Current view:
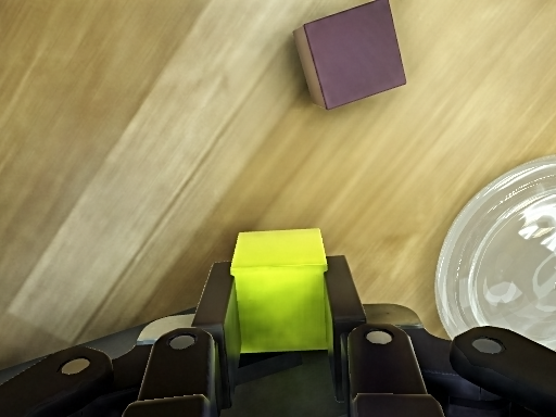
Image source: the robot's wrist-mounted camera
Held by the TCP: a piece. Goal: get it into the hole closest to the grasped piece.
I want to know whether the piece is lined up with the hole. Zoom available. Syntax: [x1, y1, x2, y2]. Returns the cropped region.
[120, 107, 430, 417]
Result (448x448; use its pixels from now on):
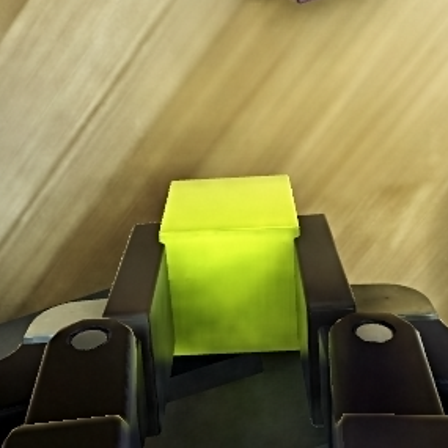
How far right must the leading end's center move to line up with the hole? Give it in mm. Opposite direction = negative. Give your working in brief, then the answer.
Leading end at (236, 316), hole at (187, 349)
Gap along the axis ≈ 4.6 mm
Pushed straight in, it lands at (243, 334)
Its miss has a component of 57.8 px right
Scale that way ≈ 4.73 px/mm
Offset = 57.8 / 4.73 = 12.2 mm
Answer: -12.2
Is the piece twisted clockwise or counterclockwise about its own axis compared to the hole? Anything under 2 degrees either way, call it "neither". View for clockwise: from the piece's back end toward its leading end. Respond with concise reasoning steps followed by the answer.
Across its leading end, its midline runs from (176, 319) to (297, 313)
Matched to the hole, that would run from (176, 322) to (296, 310)
So it's rolled about 6° clockwise
Answer: Clockwise
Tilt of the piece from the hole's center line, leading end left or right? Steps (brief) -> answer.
Leading end at (236, 316)
20 mm back along its center line: (231, 230)
If it were straight, that would be at (207, 234)
The difference has a component of 23.1 px right
At about 4.98 px/mm, that's 23.1 / 4.98 = 4.6 mm
Its back end leans asin(4.6 / 20) = 13° that way, so its leading end points left
Answer: Left
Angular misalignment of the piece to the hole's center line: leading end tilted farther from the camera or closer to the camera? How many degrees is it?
Farther, 3 degrees
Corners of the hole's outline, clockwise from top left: (124, 331), (246, 292), (264, 371), (114, 420)
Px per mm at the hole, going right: 4.7
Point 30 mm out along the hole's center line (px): (139, 228)
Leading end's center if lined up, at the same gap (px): (180, 332)
